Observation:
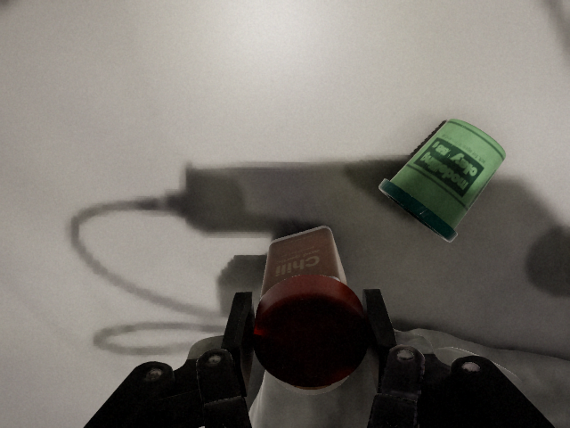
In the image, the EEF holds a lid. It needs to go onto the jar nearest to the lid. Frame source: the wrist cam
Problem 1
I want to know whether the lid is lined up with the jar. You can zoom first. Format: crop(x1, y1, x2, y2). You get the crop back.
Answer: crop(160, 128, 460, 428)
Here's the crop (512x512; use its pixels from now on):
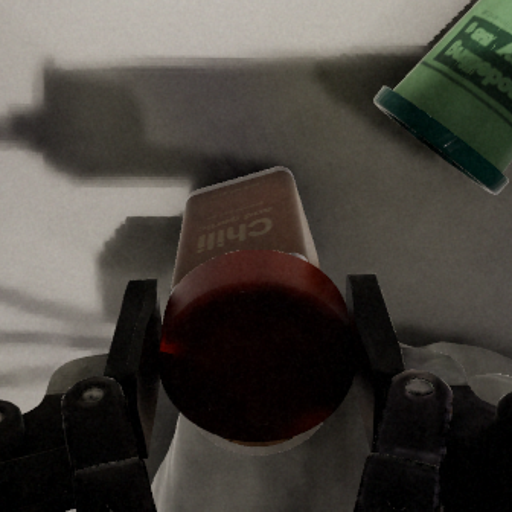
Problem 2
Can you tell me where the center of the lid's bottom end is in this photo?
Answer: (255, 328)
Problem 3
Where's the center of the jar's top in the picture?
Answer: (257, 395)
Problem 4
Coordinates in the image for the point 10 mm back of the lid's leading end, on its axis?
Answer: (256, 354)
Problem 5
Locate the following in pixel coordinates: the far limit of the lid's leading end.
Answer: (257, 402)
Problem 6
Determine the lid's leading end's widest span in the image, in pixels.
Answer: 186
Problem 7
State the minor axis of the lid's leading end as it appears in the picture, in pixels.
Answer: 152
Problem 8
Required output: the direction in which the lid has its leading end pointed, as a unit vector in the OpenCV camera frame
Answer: [0.04, -0.39, 0.92]
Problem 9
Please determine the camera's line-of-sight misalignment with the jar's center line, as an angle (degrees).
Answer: 36
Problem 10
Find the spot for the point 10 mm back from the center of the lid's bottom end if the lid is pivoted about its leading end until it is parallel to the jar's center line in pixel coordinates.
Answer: (256, 352)
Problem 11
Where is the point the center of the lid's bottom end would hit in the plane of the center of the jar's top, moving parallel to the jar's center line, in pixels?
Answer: (255, 311)
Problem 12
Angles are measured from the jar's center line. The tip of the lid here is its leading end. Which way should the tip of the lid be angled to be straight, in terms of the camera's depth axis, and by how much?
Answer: Away from the camera, 4°
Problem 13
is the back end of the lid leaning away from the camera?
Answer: yes
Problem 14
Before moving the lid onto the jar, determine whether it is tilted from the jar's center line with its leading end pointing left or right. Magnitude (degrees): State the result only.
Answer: 0 degrees
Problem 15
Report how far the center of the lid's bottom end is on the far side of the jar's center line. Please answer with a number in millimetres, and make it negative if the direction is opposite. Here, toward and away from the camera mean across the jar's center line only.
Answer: -24.6
